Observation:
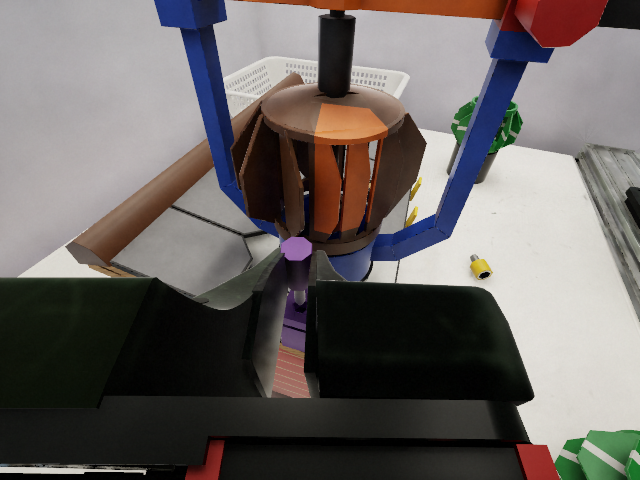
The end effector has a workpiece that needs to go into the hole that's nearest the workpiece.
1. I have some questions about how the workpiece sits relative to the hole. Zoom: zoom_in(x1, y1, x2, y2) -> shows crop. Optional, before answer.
zoom_in(260, 240, 360, 340)
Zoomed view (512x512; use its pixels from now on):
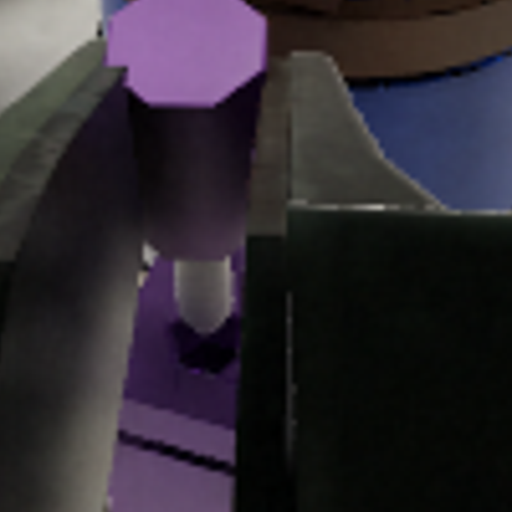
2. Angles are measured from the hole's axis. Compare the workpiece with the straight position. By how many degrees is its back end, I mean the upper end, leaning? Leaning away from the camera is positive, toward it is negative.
-5°
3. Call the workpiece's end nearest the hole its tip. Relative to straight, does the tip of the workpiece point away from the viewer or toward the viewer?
away
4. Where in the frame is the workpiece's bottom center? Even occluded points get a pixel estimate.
[206, 322]
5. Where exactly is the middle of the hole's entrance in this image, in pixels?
[208, 339]
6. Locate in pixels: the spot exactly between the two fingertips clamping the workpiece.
[193, 37]
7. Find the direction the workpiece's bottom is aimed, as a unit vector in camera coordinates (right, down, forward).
[-0.01, 0.66, 0.75]
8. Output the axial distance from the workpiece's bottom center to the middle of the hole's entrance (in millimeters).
3.3 mm
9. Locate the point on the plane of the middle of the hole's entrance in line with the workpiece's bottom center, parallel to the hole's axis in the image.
[207, 338]
